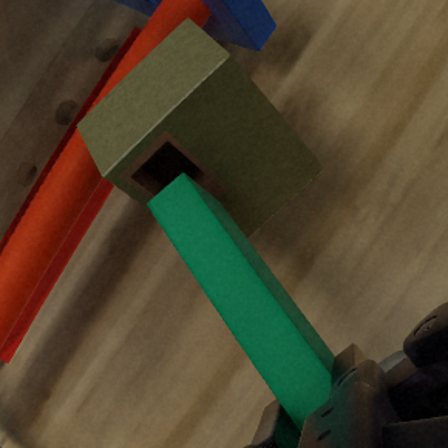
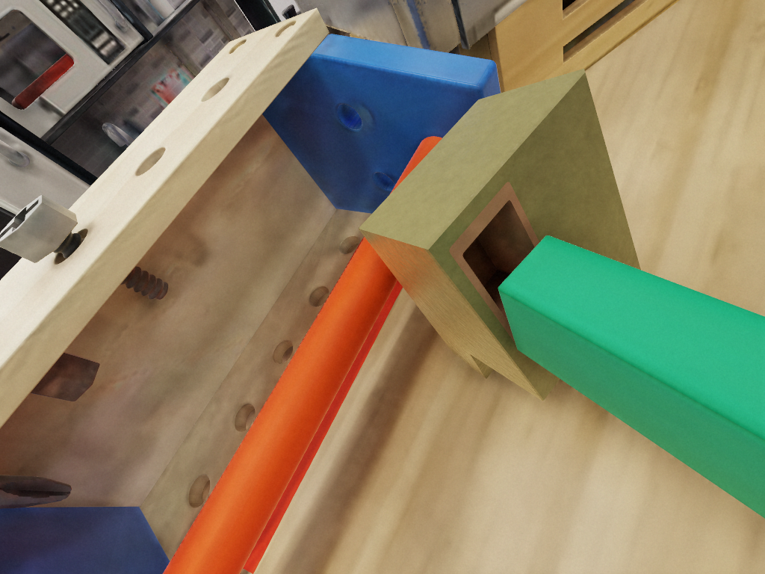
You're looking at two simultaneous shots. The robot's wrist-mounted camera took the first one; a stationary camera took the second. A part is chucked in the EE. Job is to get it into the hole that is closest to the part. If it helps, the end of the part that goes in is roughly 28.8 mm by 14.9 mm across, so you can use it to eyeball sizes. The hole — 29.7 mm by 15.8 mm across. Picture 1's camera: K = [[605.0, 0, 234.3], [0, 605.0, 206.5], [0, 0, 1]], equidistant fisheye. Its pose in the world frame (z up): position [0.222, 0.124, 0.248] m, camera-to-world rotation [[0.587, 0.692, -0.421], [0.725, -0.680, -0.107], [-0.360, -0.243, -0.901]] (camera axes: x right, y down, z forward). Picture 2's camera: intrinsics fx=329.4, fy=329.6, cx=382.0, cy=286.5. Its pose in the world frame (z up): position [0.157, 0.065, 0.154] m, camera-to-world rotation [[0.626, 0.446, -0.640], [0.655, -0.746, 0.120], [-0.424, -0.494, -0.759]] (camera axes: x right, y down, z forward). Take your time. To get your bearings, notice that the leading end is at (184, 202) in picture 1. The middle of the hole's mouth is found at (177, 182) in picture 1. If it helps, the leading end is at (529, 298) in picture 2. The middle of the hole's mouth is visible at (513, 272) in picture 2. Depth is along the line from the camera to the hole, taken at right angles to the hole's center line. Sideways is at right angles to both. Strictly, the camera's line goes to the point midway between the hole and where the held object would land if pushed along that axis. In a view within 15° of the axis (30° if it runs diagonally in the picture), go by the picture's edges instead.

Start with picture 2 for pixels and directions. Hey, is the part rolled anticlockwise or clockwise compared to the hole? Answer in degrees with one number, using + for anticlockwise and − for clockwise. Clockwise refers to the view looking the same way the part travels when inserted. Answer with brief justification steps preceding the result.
Across its leading end, its midline runs from (507, 322) to (550, 275)
Matched to the hole, that would run from (507, 323) to (550, 274)
So it's rolled about 2° clockwise
Final answer: -2

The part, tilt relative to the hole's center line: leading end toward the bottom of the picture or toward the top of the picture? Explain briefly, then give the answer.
Leading end at (529, 298)
30 mm back along its center line: (693, 388)
If it were straight, that would be at (702, 361)
The difference has a component of 31.8 px toward the bottom of the picture
At about 6.58 px/mm, that's 31.8 / 6.58 = 4.8 mm
Its rear end leans asin(4.8 / 30) = 9° that way, so its leading end points toward the top of the picture
Final answer: Up

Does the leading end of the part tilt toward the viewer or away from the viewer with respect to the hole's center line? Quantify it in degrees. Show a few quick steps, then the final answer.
If it were straight, the part would be seen about 55° from end-on
It's seen about 68° from end-on
Its rear end leans 68 - 55 = 13° away from the viewer, so its leading end points toward the viewer
Final answer: Toward, 13 degrees

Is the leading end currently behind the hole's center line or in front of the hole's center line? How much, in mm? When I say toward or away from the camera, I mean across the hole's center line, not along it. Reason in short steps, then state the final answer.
Picture 2: leading end at (529, 298), hole at (513, 272)
Picture 1: leading end at (184, 202), hole at (177, 182)
Let g be the gap along the axis, d the offset away from picture 2's camera, and s the offset downward in picture 2
s ≈ 4.4 mm
In picture 2 it looks 4.9 mm out along the axis: 0.78 g + 0.62 d - 0.02 s = 4.9
In picture 1 it looks -1.7 mm across the axis (right is positive): 0.64 d - 0.77 s = -1.7
Solving: g = 4.3 mm, d = 2.6 mm
Final answer: Behind, 2.6 mm

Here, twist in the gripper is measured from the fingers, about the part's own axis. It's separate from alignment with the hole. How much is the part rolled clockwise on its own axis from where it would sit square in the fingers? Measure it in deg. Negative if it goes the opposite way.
1
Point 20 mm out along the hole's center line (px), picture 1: (203, 220)
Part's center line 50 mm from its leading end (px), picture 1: (273, 328)
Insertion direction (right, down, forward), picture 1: [-0.45, -0.58, 0.68]
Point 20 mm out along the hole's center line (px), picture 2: (604, 299)
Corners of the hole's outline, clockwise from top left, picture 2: (509, 199), (555, 287), (517, 334), (461, 254)
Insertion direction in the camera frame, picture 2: [-0.46, -0.27, 0.84]
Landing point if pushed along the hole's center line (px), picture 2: (514, 293)
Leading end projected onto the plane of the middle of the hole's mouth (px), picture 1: (179, 194)

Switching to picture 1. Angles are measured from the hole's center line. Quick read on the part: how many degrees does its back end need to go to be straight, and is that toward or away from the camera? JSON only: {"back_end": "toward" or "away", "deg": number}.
{"back_end": "toward", "deg": 15}
